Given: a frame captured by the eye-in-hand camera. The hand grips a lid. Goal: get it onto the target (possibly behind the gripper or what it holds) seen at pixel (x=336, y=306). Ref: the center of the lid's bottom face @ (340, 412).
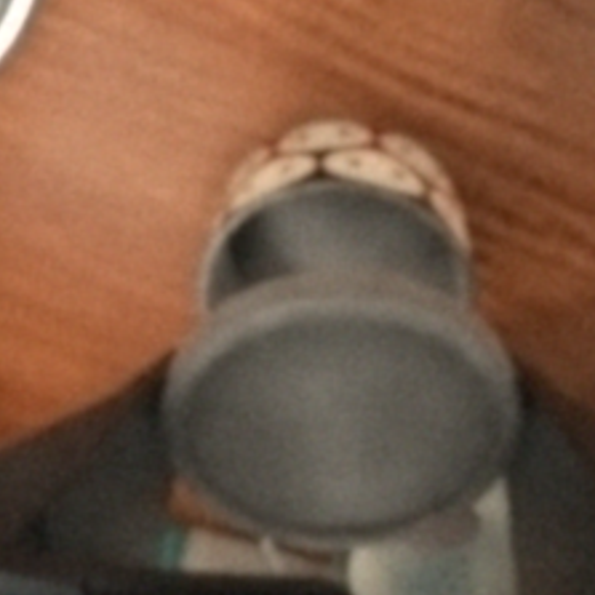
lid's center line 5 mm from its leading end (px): (340, 430)
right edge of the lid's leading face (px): (510, 414)
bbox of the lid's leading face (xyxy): [167, 267, 514, 518]
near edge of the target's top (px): (342, 178)
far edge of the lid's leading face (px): (331, 518)
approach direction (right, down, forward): [0.14, -0.49, 0.86]
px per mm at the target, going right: 4.5
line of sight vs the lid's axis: 44°
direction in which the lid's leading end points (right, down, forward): [0.09, -0.49, 0.87]
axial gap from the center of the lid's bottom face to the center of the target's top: 31.5 mm
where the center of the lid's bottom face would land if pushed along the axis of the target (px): (346, 314)
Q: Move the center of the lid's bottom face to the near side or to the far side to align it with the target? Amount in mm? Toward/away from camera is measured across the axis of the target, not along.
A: near side, 2.1 mm
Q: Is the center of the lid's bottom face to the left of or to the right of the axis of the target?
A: right
